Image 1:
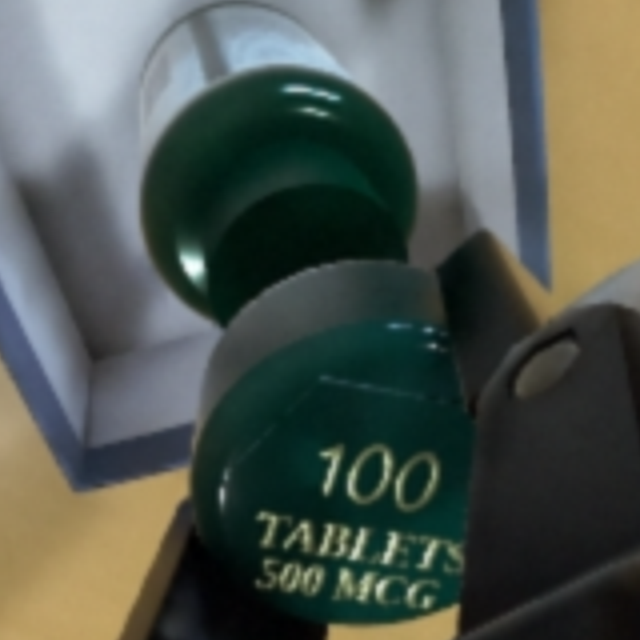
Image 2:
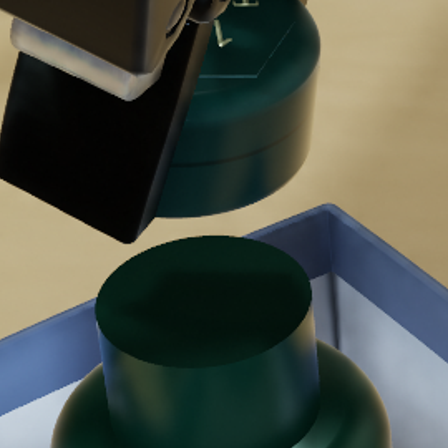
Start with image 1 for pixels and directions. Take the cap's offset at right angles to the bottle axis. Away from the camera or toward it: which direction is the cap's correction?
Toward the camera.
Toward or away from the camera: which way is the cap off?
Away from the camera
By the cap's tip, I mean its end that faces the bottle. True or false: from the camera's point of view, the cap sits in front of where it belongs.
False
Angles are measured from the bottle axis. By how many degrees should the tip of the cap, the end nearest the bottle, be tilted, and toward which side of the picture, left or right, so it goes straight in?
5° to the left
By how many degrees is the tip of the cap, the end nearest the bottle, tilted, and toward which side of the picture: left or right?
5° to the right
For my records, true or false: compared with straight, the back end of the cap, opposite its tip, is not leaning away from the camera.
True
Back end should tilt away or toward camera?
away
